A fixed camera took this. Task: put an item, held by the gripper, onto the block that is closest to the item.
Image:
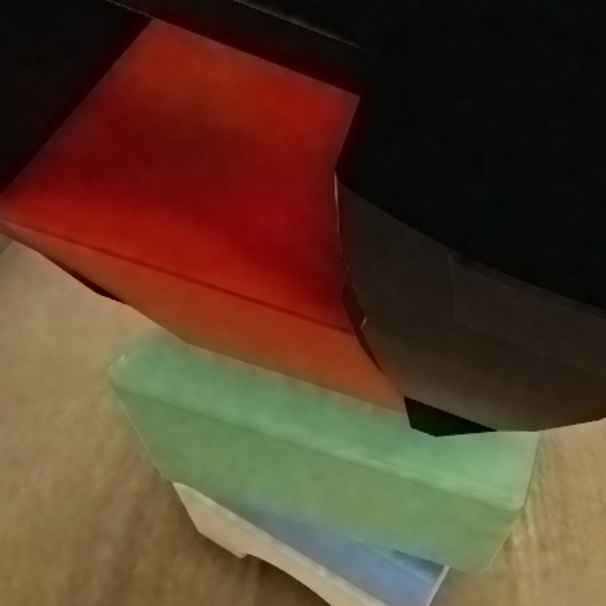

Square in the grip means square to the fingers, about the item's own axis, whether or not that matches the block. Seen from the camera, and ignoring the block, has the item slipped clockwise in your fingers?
No
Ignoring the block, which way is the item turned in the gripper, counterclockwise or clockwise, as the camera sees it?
It's turned counterclockwise in the gripper.
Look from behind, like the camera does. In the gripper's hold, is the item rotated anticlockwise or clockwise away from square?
It's rotated anticlockwise by 2 degrees.
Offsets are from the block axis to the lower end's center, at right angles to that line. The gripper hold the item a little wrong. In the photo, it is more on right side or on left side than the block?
Left side
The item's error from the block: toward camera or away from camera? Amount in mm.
Away from camera, 1.9 mm.
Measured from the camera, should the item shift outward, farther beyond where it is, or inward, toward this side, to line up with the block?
Inward
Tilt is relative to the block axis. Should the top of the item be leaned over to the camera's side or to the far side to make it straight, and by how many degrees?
To the far side, 21 degrees.
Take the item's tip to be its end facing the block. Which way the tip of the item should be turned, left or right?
It should be turned to the left.
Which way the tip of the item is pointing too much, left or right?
It points too much to the right.
